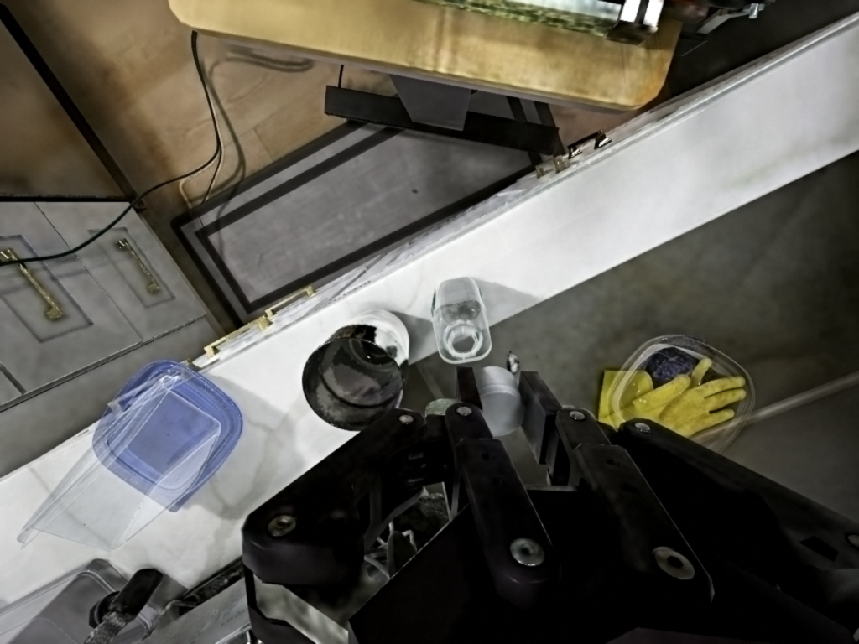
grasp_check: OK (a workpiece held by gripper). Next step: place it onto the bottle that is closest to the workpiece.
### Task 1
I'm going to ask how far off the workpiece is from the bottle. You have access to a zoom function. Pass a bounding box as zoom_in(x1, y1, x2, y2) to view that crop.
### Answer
zoom_in(420, 310, 550, 440)
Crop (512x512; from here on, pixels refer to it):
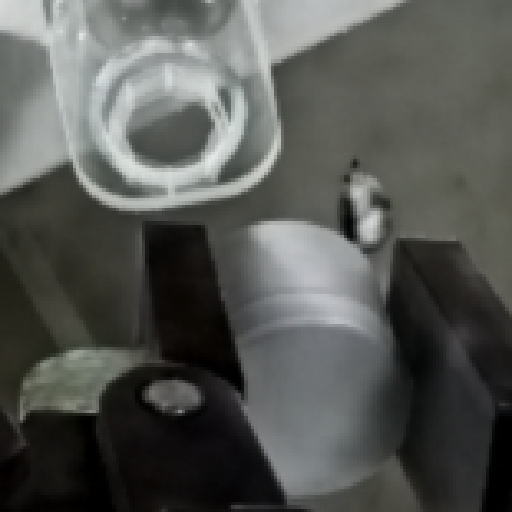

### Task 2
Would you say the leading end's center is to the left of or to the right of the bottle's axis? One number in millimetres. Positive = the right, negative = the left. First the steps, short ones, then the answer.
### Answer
Leading end at (277, 304), bottle at (170, 143)
Gap along the axis ≈ 52.9 mm
Pushed straight on, it lands at (240, 140)
Its miss has a component of 69.3 px to the right
Scale that way ≈ 6.85 px/mm
Offset = 69.3 / 6.85 = 10.1 mm
=> +10.1

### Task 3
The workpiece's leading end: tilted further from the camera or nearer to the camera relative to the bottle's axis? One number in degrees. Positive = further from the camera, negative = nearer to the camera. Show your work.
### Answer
If it were straight, the workpiece would be seen about 27° from end-on
It's seen about 37° from end-on
Its rear end leans 37 - 27 = 10° further from the camera, so its leading end points nearer to the camera
=> -10

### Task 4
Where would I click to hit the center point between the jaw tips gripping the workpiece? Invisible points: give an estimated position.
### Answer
(284, 305)

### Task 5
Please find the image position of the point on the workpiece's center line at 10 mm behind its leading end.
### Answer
(290, 360)

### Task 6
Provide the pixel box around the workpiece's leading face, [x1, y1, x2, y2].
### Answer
[175, 218, 379, 386]

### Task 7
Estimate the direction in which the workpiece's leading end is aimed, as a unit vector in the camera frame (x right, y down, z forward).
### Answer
[0.00, -0.44, 0.90]
